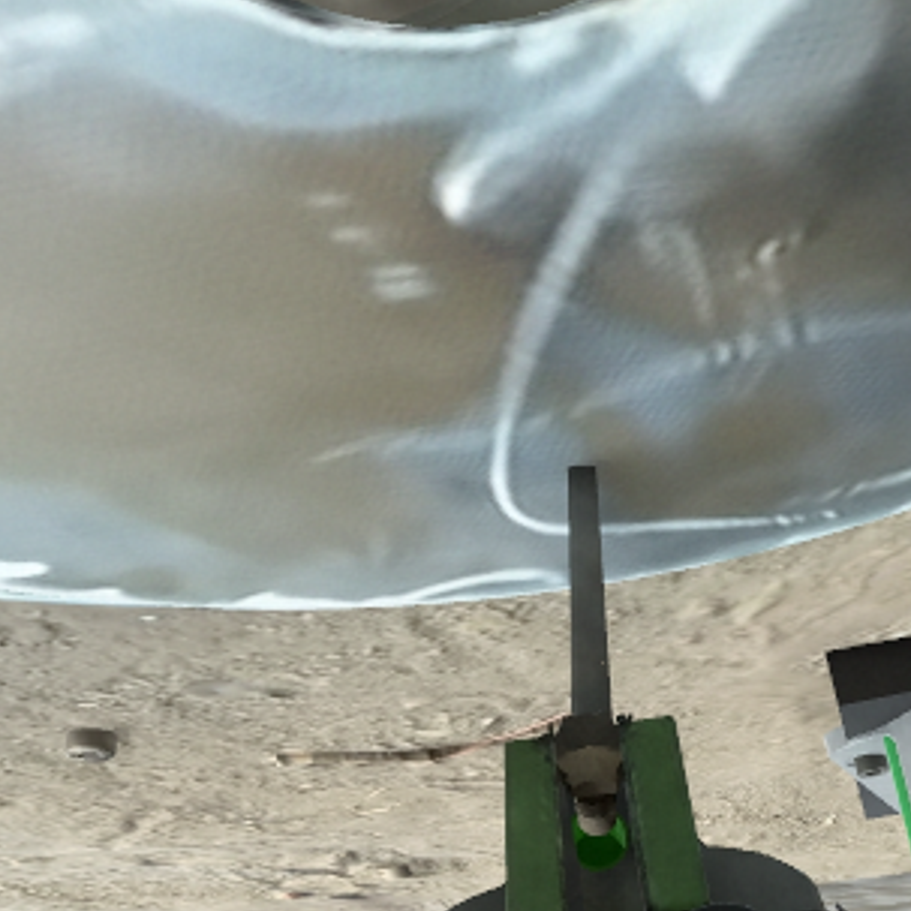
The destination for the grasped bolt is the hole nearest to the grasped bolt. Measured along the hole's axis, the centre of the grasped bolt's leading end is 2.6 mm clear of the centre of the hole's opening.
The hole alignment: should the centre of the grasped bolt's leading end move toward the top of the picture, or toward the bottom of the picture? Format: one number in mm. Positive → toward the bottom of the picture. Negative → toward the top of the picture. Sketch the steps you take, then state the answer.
Leading end at [597, 817], hole at [597, 837]
Gap along the axis ≈ 2.6 mm
Pushed straight in, it lands at [597, 821]
Its miss has a component of 15.9 px toward the top of the picture
Scale that way ≈ 6.73 px/mm
Offset = 15.9 / 6.73 = 2.4 mm
Answer: 2.4
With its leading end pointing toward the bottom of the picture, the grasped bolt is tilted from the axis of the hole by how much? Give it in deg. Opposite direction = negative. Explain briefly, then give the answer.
Leading end at [597, 817]
20 mm back along its center line: [590, 762]
If it were straight, that would be at [595, 782]
The difference has a component of 20.9 px toward the top of the picture
At about 7.33 px/mm, that's 20.9 / 7.33 = 2.9 mm
Its tail end leans asin(2.9 / 20) = 8° that way, so its leading end points toward the bottom of the picture
Answer: 8
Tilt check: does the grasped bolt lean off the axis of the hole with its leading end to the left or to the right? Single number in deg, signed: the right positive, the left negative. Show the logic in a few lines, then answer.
Leading end at [597, 817]
20 mm back along its center line: [590, 762]
If it were straight, that would be at [595, 782]
The difference has a component of 4.0 px to the left
At about 7.36 px/mm, that's 4.0 / 7.36 = 0.5 mm
Its tail end leans asin(0.5 / 20) = 1° that way, so its leading end points to the right
Answer: 1
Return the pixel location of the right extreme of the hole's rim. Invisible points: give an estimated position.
[625, 837]
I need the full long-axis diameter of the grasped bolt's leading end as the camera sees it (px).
40 px
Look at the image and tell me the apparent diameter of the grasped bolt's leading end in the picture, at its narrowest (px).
38 px
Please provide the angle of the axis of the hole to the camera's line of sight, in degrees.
12°
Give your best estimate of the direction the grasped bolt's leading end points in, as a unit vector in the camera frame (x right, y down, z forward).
[0.07, 0.62, 0.78]
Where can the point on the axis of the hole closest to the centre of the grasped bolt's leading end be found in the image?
[596, 833]
